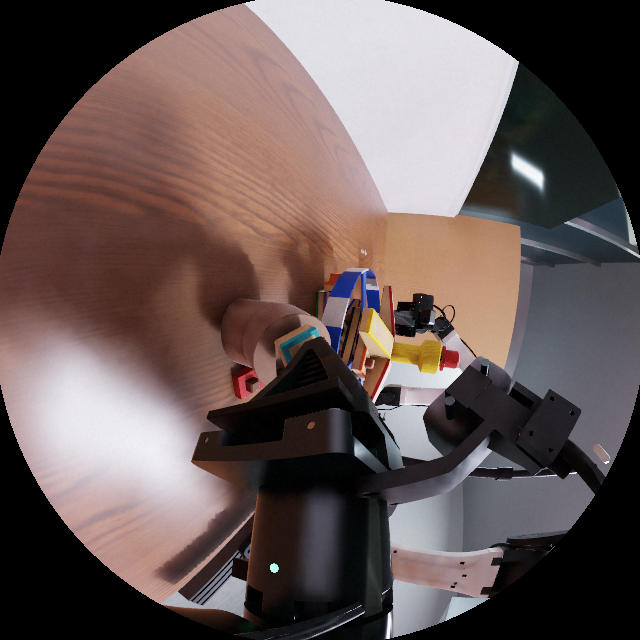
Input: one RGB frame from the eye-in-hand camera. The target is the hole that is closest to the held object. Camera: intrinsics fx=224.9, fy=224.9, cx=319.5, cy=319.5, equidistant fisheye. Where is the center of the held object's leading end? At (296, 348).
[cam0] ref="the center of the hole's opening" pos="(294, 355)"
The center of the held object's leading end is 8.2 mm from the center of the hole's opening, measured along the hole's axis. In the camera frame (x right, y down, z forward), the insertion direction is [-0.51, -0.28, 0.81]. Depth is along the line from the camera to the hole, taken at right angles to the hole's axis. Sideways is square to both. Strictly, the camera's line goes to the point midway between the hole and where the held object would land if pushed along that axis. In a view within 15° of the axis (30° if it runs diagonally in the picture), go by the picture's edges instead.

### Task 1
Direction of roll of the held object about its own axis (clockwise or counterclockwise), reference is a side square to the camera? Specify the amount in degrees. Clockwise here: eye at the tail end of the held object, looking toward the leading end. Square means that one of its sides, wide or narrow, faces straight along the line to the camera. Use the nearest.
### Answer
31.6 deg clockwise
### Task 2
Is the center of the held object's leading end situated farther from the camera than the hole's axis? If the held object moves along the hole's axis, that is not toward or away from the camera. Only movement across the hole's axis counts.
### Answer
no
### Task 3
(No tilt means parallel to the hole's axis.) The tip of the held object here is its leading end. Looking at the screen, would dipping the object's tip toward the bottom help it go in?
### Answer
No
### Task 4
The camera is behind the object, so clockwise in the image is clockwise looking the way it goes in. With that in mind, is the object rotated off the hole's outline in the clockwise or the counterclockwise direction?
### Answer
It's rotated off in the counterclockwise direction.
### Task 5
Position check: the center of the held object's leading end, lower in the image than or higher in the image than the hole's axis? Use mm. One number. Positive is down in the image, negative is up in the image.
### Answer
-5.5
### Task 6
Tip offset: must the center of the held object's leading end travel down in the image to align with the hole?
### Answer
yes
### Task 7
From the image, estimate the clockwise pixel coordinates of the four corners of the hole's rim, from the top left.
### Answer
(275, 339), (313, 333), (311, 368), (276, 376)
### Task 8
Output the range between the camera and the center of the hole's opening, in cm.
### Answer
19.6 cm
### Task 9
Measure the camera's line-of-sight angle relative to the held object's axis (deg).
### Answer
34.0
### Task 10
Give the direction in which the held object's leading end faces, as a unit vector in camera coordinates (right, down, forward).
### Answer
[-0.55, -0.20, 0.81]
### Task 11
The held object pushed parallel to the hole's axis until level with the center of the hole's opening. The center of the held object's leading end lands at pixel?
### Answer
(292, 344)
